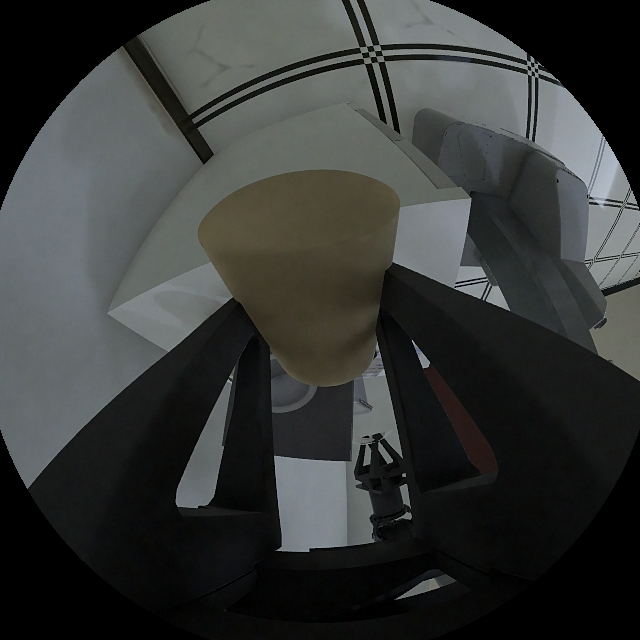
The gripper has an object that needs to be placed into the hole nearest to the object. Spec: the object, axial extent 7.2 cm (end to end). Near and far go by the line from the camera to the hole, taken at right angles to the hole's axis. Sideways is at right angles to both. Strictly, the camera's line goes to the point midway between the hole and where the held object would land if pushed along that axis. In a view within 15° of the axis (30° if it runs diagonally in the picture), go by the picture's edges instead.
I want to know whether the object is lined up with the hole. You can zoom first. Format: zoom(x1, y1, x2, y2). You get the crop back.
zoom(130, 160, 490, 520)
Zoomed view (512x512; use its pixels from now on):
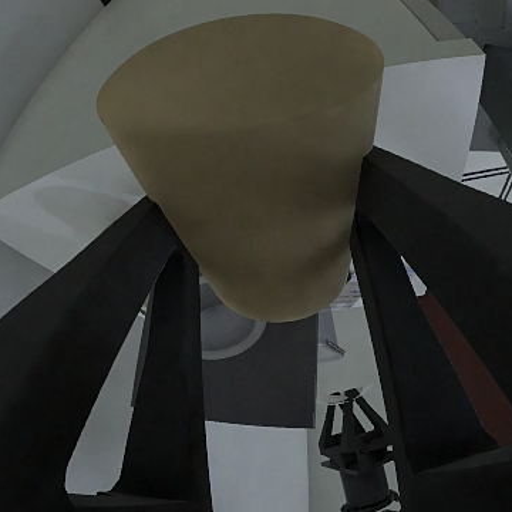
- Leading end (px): (279, 271)
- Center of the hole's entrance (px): (211, 315)
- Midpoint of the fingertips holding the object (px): (260, 180)
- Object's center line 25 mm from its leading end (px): (270, 228)
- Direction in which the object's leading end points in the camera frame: [0.11, 0.53, 0.84]
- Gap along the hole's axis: 58.6 mm
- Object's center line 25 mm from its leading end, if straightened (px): (272, 230)
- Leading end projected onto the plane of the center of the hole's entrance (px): (287, 319)
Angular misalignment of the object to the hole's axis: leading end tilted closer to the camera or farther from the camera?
Closer
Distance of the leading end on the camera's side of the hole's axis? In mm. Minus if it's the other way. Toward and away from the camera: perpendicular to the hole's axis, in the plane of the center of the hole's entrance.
+20.5
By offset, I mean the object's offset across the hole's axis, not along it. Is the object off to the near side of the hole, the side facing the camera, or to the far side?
near
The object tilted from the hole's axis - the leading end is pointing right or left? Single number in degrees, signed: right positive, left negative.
0
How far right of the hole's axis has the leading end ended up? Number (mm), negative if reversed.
+30.8
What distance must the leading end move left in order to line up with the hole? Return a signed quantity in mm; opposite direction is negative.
+30.8
